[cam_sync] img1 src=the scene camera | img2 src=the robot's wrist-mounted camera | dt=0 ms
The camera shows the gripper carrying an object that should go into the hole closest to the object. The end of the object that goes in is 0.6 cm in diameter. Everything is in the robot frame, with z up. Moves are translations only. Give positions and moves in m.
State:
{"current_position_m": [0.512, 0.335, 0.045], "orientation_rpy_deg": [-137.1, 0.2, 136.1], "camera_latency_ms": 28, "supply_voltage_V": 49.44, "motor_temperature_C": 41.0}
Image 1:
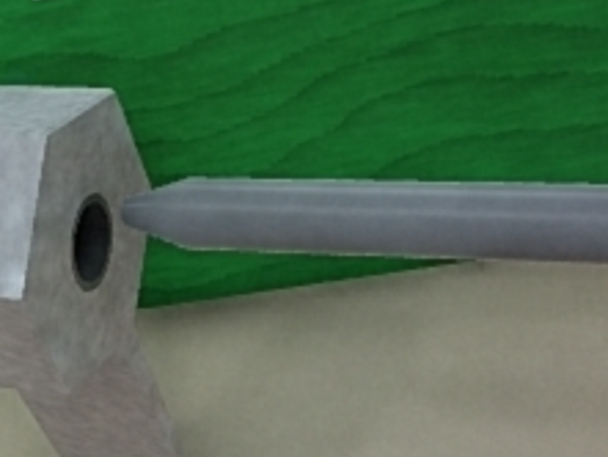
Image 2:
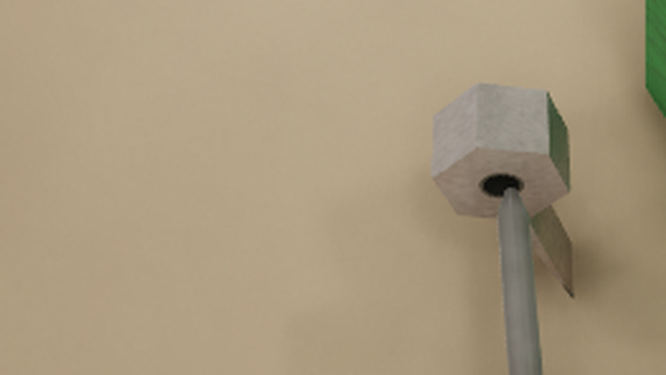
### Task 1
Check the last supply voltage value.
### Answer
49.44 V
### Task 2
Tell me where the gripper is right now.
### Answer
[0.512, 0.335, 0.045]
